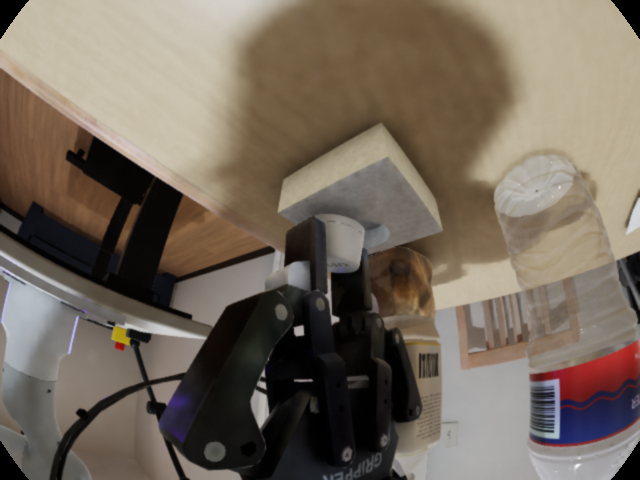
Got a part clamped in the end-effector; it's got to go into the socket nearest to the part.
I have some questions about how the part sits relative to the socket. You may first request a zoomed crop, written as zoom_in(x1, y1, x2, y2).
zoom_in(210, 120, 410, 320)
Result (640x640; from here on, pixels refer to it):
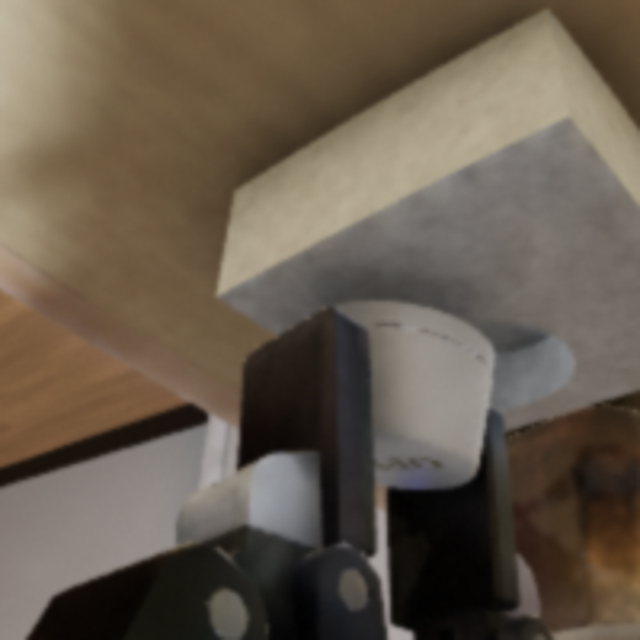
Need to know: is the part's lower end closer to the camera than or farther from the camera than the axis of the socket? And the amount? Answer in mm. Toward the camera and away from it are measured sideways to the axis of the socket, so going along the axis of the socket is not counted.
13.5 mm closer
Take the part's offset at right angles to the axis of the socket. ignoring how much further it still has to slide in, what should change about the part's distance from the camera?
make it farther
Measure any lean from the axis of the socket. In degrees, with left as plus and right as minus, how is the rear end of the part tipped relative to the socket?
+8°
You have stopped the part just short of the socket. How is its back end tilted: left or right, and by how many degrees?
Left, 8°
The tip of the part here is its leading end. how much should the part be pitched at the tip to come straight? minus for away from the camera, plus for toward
-6°
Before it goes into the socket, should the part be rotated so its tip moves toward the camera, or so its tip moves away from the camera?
It should be rotated so its tip moves away from the camera.
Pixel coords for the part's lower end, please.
(402, 344)
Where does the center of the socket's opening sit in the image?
(487, 369)
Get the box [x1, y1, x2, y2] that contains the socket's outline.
[400, 321, 574, 409]
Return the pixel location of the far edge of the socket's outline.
(484, 410)
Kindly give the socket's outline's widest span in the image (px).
174
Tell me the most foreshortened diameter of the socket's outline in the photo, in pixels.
88
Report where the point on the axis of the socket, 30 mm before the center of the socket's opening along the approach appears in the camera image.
(492, 525)
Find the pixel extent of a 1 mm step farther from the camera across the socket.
2.8
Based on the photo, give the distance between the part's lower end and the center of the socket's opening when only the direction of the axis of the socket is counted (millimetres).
2.9
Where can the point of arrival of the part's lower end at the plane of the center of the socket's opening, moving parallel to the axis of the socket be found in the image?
(402, 330)
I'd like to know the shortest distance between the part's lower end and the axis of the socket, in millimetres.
20.2
